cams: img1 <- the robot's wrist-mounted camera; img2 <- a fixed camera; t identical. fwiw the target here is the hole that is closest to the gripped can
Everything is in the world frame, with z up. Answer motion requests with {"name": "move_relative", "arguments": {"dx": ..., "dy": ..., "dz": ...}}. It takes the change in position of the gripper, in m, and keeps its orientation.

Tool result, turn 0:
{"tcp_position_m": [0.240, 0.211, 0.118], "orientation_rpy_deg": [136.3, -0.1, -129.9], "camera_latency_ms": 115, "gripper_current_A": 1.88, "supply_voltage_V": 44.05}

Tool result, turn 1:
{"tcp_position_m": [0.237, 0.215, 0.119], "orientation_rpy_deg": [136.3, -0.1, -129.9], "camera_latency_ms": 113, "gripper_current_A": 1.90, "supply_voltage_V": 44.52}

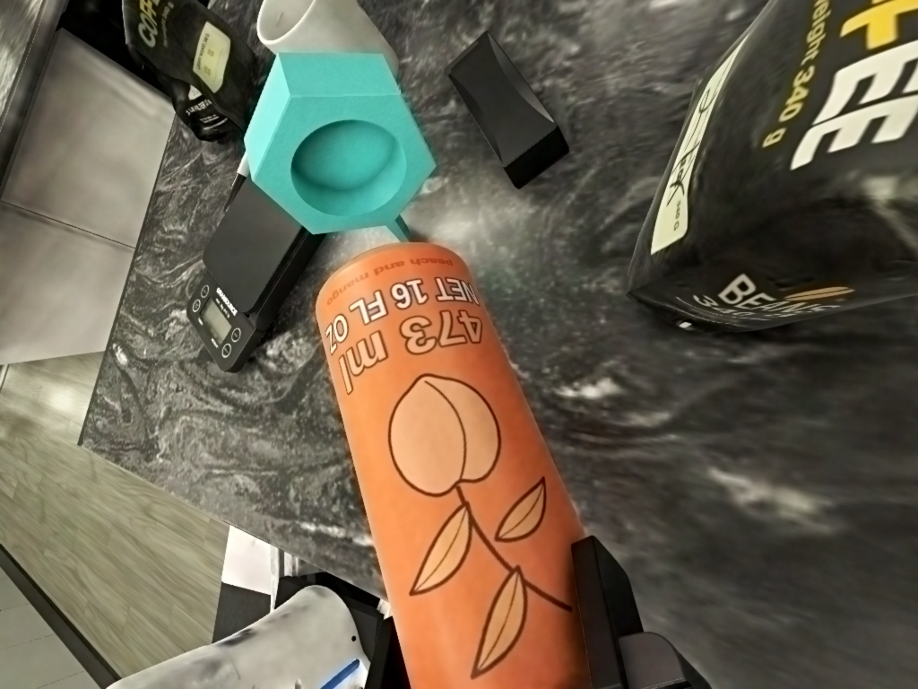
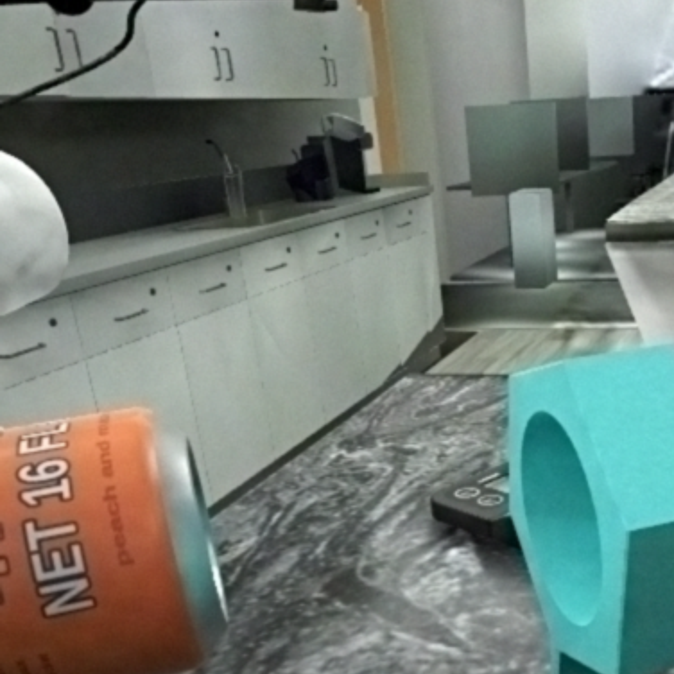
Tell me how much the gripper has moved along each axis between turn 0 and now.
[-0.003, 0.004, 0.001]
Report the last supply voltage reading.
44.52 V
